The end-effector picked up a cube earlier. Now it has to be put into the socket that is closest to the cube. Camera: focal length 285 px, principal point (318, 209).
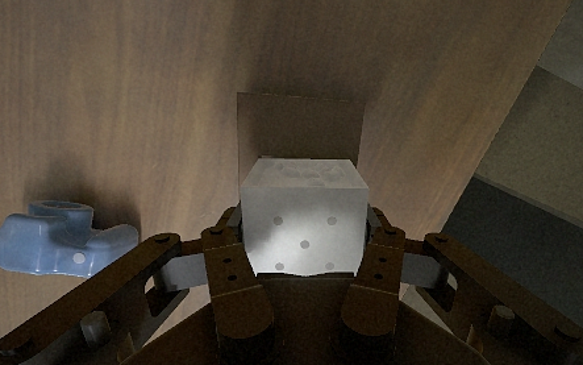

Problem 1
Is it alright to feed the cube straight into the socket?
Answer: Not yet. Roll the cube 3 deg clockwise, as seen from its back end. Move the cube 4.4 mm to the left and 4.7 mm away from the viewer. Then guide it straight in.
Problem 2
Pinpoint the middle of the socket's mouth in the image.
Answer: (297, 197)
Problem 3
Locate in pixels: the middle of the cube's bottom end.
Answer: (304, 201)
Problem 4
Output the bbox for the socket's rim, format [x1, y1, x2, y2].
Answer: [257, 155, 340, 234]
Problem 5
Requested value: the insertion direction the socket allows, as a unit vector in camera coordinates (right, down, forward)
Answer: [-0.06, -0.37, 0.93]
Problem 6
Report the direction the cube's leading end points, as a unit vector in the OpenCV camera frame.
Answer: [-0.05, -0.39, 0.92]
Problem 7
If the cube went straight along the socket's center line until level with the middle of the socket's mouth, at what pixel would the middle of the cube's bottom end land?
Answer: (303, 190)
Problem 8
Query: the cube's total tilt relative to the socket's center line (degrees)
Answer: 1
